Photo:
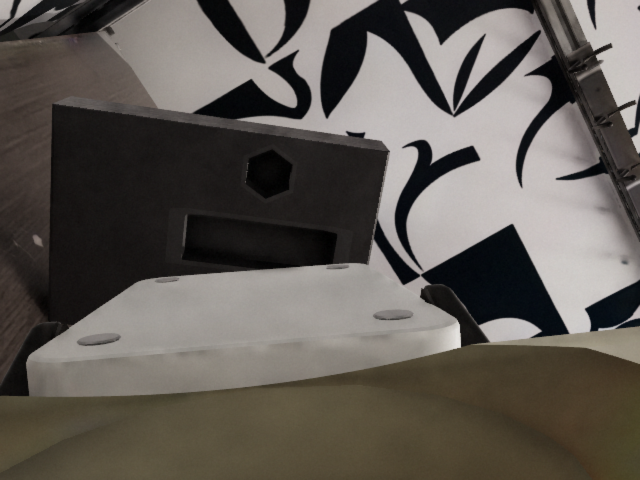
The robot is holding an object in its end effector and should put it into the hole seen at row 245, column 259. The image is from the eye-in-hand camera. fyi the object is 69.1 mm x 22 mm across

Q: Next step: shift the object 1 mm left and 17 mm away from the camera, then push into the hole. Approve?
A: No. Tilt the object's rear end 16° away from the camera, pivoting on its leading end. Twist it 11° clockwise, as seen from its rear end. Then make that move, and push it straight in.
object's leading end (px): x=256, y=304
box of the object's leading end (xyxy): [151, 262, 357, 347]
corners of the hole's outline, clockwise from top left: x=185, y=212, x=337, y=232, x=330, y=277, x=181, y=259
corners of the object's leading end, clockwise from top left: x=151, y=277, x=353, y=262, x=357, y=330, x=157, y=347
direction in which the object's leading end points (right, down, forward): [-0.09, -0.06, 0.99]
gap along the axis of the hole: 100 mm
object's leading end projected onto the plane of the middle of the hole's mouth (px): x=264, y=211
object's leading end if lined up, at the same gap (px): x=249, y=352
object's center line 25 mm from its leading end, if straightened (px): x=253, y=343
